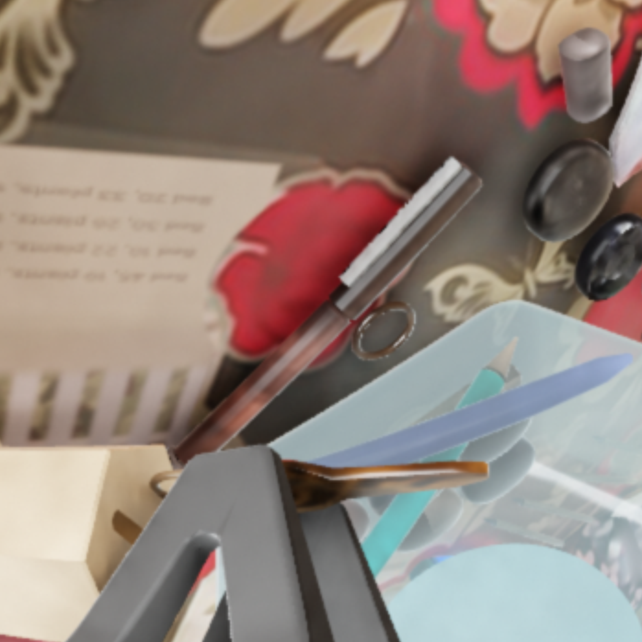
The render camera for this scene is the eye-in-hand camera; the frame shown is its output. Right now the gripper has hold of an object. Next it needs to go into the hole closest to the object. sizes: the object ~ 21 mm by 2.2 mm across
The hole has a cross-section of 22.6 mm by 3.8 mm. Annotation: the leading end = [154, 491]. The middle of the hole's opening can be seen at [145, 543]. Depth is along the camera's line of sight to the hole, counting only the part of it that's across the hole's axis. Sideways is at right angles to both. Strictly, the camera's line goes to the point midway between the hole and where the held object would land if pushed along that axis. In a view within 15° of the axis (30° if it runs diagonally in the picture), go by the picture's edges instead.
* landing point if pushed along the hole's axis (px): [152, 491]
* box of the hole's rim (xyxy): [111, 511, 174, 570]
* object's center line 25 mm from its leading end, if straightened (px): [295, 487]
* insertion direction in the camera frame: [-0.92, 0.18, 0.35]
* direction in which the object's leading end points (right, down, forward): [-0.92, 0.18, 0.35]
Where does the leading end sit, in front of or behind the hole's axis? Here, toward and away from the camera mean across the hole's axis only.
behind
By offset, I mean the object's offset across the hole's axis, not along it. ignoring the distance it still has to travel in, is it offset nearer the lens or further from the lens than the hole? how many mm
further from the lens, 2.6 mm
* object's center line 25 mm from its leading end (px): [295, 486]
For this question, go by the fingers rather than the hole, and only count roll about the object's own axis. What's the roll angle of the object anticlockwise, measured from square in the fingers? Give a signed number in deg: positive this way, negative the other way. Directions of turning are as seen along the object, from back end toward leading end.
1
